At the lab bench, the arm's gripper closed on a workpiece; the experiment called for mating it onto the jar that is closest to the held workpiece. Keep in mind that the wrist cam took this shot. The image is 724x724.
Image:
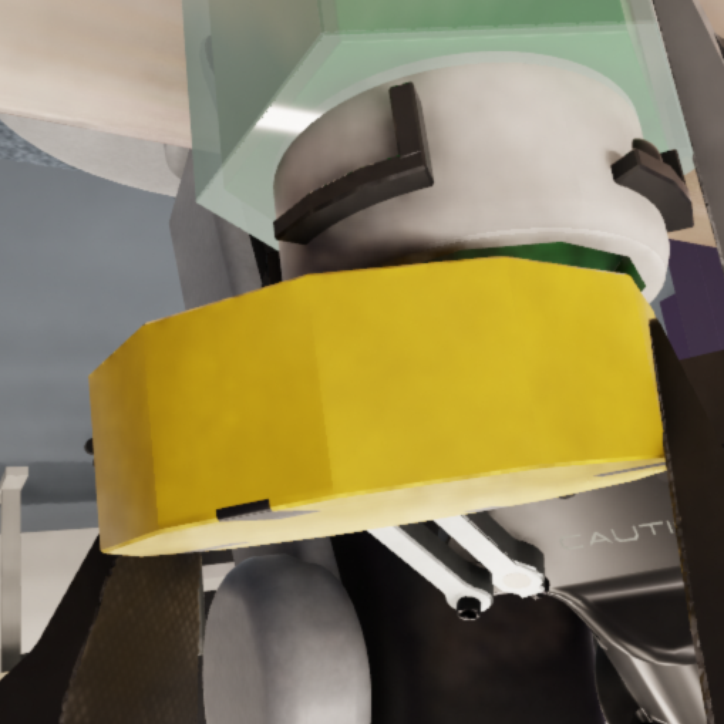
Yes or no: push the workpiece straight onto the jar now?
No. Swing the workpiece's tail end 5 degrees nearer to the camera, pivoting on its leading end. Move the workpiece 12 mm to the right. Then push it straight on.
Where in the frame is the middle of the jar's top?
(483, 317)
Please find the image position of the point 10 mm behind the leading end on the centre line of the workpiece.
(397, 442)
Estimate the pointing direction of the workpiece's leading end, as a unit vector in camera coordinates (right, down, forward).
[-0.16, -0.97, 0.20]
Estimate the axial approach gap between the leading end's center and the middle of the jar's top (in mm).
3
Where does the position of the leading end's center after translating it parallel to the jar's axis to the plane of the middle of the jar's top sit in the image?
(381, 330)
